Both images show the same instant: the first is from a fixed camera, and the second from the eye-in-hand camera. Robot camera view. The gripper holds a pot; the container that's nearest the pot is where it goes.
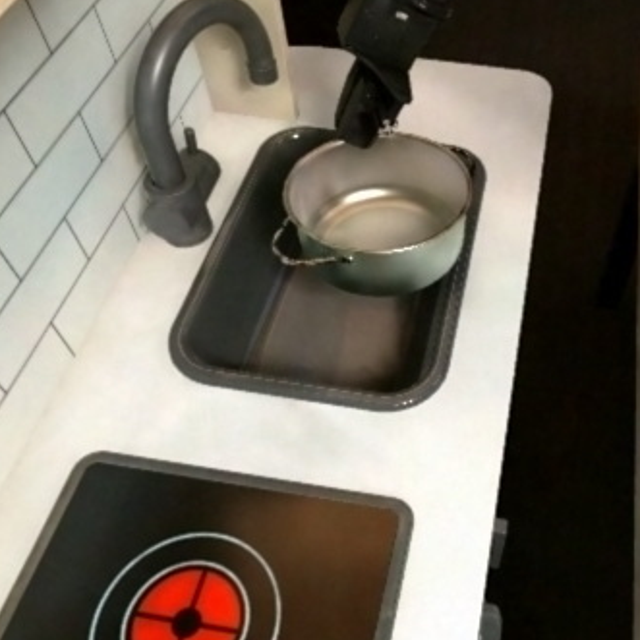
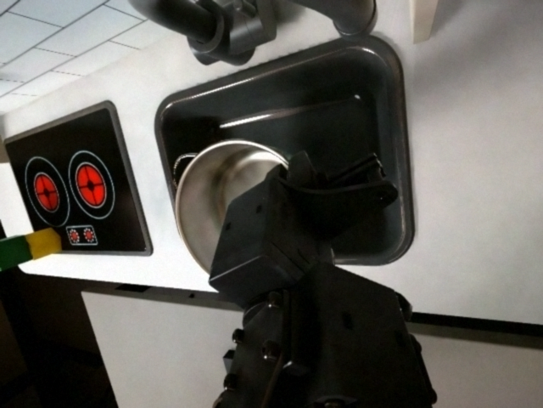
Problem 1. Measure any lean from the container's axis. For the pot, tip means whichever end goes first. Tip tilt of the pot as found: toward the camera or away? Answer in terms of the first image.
As found, the tip is tilted 4° toward the camera.
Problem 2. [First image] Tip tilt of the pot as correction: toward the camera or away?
As correction, the tip should be tilted 4° away from the camera.
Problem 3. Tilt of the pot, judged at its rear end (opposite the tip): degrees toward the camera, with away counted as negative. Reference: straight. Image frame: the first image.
-4°
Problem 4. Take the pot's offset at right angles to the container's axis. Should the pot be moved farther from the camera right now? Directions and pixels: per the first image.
Yes
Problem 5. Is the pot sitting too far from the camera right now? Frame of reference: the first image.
No
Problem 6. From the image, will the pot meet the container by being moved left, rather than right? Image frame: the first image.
Yes
